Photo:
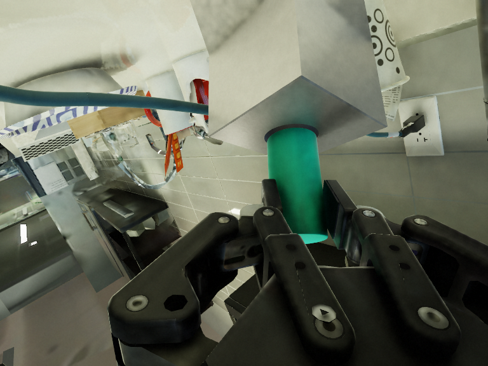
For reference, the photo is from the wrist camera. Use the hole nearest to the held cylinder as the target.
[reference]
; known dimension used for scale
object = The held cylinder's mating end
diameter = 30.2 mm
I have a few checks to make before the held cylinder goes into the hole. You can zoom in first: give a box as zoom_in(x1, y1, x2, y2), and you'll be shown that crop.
zoom_in(180, 80, 360, 260)
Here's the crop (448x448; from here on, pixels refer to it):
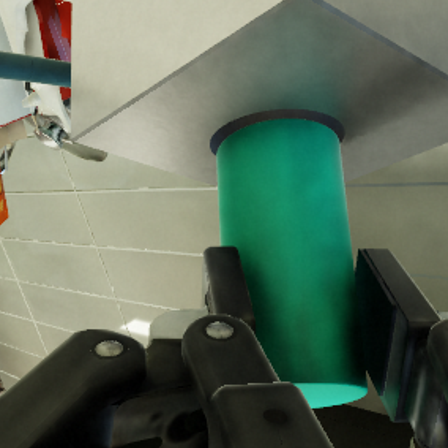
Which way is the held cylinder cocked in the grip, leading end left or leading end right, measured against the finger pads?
left
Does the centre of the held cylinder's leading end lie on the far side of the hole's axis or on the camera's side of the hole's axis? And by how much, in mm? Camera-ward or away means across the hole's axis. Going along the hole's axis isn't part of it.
2 mm to the far side
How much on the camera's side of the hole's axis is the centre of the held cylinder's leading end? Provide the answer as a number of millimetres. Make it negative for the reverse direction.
-2
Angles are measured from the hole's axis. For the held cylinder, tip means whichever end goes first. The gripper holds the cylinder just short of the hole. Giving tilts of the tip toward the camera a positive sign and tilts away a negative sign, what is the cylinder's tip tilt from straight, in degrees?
-5°
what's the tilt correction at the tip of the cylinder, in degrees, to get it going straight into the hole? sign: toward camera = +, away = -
+5°
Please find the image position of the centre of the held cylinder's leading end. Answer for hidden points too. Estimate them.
[277, 149]
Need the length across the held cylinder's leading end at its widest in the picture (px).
124
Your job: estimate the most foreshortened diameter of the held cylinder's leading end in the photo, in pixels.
60
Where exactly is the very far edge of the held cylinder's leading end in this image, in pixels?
[279, 177]
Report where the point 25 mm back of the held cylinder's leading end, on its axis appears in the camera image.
[285, 243]
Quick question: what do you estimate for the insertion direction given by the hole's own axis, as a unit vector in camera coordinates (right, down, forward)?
[-0.02, -0.96, 0.29]
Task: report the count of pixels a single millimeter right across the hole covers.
4.1
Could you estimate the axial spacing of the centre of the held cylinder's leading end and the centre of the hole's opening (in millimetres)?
1
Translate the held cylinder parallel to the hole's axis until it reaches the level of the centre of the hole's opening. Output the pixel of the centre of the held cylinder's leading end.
[276, 145]
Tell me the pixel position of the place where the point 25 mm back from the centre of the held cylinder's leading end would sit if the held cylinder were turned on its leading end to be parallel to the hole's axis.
[284, 246]
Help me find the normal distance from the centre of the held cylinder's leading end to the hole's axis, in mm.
2
